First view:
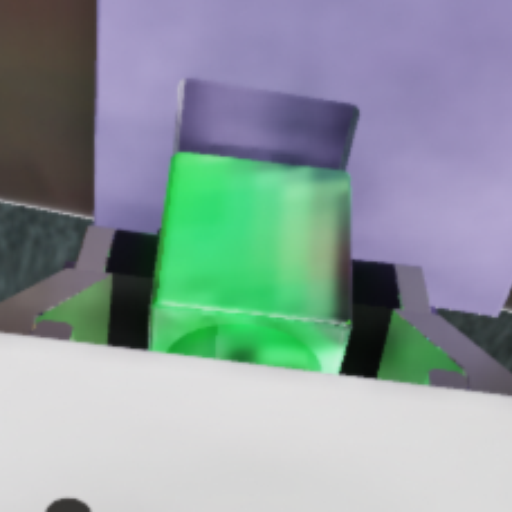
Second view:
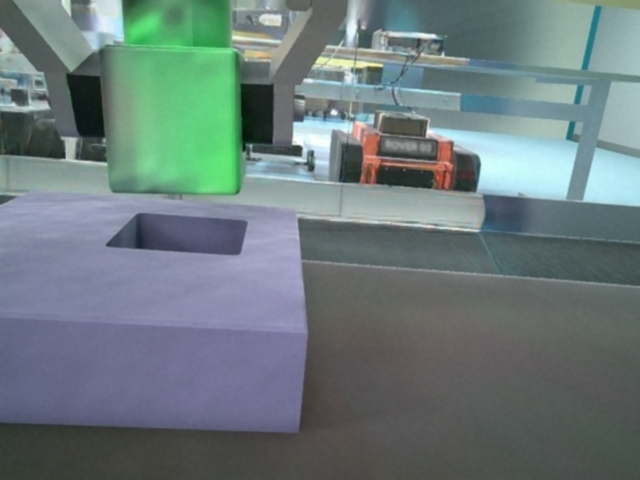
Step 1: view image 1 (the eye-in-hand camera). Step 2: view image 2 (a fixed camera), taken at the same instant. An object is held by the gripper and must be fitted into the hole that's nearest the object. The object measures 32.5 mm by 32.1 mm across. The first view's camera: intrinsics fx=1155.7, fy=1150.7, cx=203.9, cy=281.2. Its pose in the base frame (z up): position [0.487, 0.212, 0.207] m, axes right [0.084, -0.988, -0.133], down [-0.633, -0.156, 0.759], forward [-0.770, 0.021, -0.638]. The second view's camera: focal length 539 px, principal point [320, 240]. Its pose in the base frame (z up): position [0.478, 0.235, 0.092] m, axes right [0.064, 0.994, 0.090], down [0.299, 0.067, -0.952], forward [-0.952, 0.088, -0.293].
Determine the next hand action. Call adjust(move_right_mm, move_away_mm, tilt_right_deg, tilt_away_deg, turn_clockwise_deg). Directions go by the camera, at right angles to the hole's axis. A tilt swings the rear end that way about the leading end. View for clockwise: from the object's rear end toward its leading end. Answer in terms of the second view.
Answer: adjust(0.0, -3.5, 3, -2, 1)
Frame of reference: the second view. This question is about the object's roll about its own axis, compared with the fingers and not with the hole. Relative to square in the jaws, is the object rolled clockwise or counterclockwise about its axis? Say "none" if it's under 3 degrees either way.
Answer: none
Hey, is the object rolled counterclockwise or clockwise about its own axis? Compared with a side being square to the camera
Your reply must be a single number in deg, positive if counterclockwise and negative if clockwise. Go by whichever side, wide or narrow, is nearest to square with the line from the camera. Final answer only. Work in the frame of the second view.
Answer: -9
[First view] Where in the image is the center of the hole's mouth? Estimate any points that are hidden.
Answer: [259, 157]
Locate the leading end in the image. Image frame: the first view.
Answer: [253, 218]
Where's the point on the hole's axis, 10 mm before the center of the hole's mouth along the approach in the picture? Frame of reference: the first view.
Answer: [253, 194]
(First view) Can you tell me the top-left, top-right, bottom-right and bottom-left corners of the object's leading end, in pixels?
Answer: [171, 147], [353, 166], [325, 280], [163, 264]
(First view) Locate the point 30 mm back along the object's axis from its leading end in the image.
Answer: [244, 348]
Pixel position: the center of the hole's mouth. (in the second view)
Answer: [184, 232]
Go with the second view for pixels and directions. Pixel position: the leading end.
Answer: [184, 183]
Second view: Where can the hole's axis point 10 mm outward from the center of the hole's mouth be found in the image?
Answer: [184, 196]
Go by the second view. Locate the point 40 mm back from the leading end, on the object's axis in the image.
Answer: [178, 27]
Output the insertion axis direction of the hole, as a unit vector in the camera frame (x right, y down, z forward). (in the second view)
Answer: [-0.09, 0.95, 0.29]
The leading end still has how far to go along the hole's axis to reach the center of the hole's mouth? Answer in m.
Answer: 0.013 m
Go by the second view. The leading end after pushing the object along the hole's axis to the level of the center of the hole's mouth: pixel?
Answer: [184, 228]
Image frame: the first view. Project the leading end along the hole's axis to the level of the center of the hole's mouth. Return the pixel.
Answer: [260, 170]
